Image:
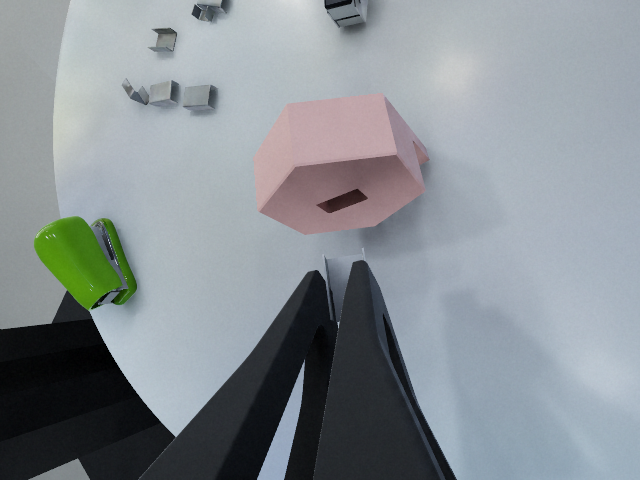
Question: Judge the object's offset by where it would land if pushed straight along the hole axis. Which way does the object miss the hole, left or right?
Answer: left
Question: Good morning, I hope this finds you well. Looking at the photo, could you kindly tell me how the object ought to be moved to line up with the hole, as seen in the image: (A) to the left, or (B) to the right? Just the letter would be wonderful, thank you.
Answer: B
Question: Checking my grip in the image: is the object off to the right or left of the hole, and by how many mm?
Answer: Left, 2 mm
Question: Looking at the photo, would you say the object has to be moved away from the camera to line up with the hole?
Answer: Yes
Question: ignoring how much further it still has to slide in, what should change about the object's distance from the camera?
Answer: make it farther
